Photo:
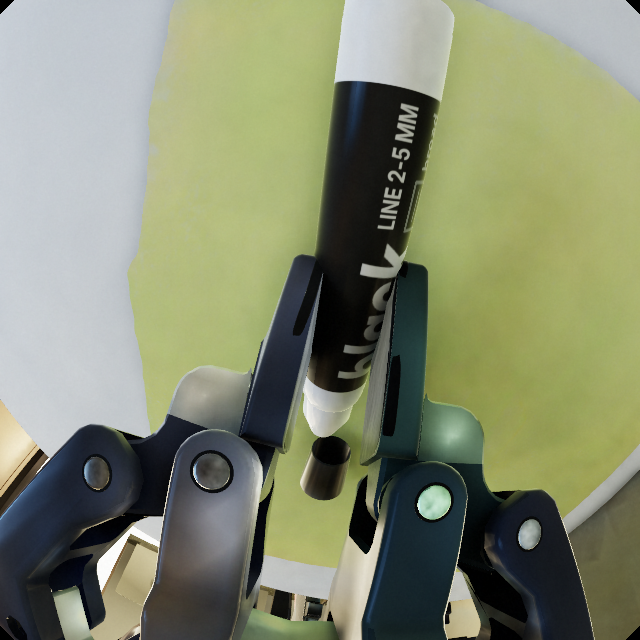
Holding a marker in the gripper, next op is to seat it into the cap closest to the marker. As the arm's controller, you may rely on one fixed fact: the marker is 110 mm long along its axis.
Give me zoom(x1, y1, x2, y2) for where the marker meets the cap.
zoom(170, 250, 420, 500)
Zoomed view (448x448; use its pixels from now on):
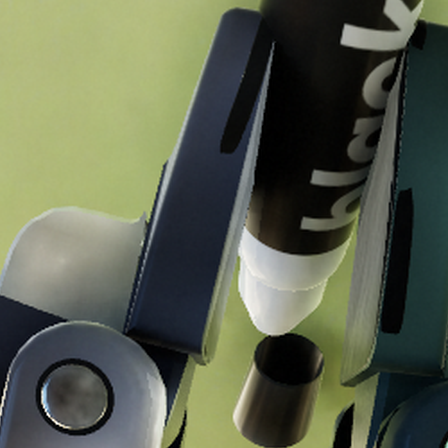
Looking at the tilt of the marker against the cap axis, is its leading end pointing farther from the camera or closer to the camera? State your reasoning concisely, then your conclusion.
If it were straight, the marker would be seen about 44° from end-on
It's seen about 34° from end-on
Its back end leans 44 - 34 = 10° closer to the camera, so its leading end points farther from the camera
Answer: farther
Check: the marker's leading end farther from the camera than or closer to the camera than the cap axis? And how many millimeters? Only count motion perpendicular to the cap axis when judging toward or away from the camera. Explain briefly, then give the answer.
Leading end at (273, 317), cap at (289, 358)
Gap along the axis ≈ 17.8 mm
Pushed straight in, it lands at (260, 374)
Its miss has a component of 22.8 px closer to the camera
Scale that way ≈ 3.63 px/mm
Offset = 22.8 / 3.63 = 6.3 mm
Answer: closer, 6.3 mm
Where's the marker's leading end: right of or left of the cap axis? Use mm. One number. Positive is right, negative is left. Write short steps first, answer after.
Leading end at (273, 317), cap at (289, 358)
Gap along the axis ≈ 17.8 mm
Pushed straight in, it lands at (260, 374)
Its miss has a component of 24.2 px left
Scale that way ≈ 4.81 px/mm
Offset = 24.2 / 4.81 = 5.0 mm
Answer: -5.0
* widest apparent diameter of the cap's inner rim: 69 px
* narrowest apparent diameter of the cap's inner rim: 51 px
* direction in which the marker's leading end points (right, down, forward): [-0.12, 0.80, 0.59]
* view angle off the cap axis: 40 deg
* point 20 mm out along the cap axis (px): (308, 293)
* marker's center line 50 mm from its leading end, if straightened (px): (331, 57)
